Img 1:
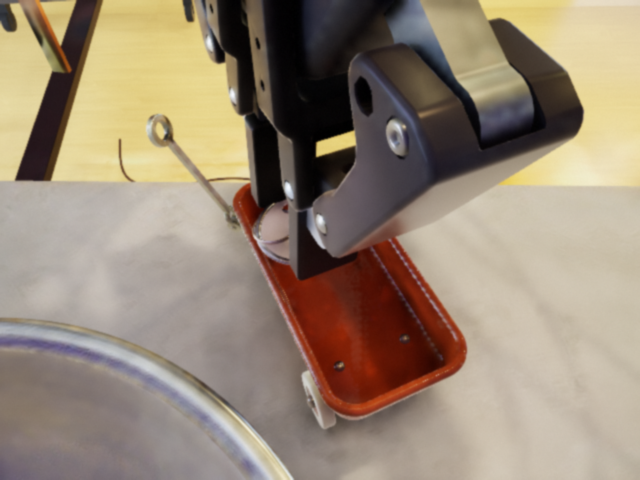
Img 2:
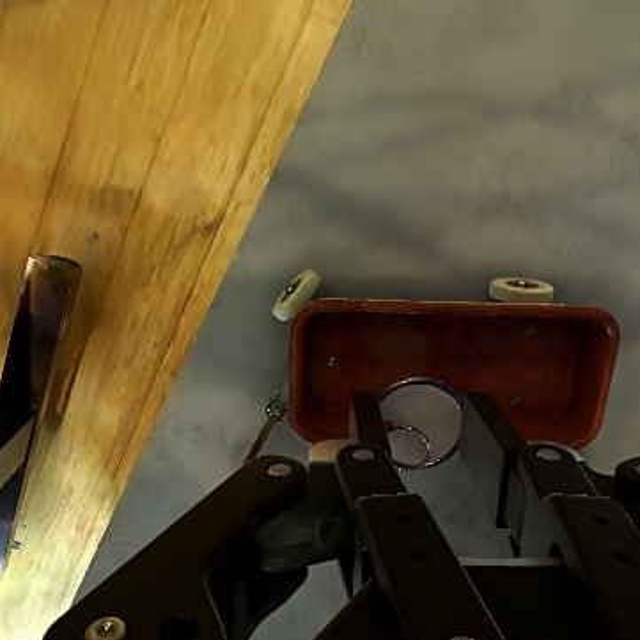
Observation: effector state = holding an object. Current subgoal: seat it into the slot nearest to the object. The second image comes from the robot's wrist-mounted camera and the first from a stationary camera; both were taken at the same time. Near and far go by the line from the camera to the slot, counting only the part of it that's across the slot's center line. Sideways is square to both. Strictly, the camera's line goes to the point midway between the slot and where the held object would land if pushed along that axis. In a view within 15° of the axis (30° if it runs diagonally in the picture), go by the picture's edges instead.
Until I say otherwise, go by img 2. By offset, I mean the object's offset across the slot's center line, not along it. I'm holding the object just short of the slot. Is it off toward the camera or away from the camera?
It's off away from the camera.
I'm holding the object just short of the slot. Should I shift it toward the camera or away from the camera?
I should shift it toward the camera.
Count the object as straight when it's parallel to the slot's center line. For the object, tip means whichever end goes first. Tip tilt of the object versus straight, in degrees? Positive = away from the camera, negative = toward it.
-2.4°
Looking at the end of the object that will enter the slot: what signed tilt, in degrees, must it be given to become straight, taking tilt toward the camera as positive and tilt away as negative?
-2.4°
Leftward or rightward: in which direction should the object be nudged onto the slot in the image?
Rightward
